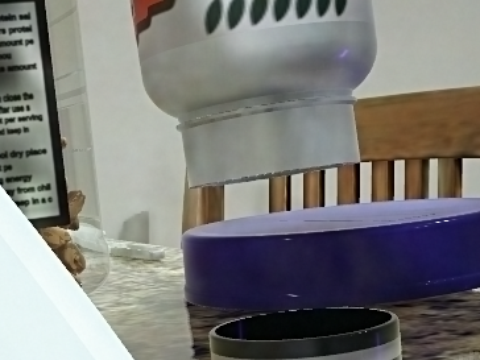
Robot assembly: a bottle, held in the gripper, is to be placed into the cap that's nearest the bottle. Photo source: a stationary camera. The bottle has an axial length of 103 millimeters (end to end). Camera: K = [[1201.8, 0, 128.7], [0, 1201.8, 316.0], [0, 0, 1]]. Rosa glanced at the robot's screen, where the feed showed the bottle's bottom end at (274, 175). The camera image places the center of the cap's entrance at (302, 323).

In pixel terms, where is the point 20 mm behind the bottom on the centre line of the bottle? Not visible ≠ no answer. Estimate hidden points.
(261, 82)
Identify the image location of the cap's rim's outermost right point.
(392, 315)
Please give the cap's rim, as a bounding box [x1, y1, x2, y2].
[214, 308, 392, 340]
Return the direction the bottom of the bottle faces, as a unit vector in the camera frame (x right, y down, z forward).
[0.15, 0.99, 0.07]
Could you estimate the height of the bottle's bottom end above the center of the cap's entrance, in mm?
31
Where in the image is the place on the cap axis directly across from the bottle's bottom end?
(289, 175)
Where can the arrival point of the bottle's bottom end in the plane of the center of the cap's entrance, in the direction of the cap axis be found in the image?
(287, 318)
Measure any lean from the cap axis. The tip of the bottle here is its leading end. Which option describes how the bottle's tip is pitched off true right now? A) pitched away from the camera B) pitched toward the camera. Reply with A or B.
B
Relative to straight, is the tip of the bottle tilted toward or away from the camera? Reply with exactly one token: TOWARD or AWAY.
TOWARD
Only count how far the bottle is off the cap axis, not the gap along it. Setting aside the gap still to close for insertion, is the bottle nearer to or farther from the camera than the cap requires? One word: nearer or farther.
farther
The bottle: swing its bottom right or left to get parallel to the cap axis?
left
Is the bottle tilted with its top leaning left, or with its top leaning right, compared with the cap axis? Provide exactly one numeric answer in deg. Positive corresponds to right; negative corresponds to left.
-3
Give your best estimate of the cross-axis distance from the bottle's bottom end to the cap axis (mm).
8
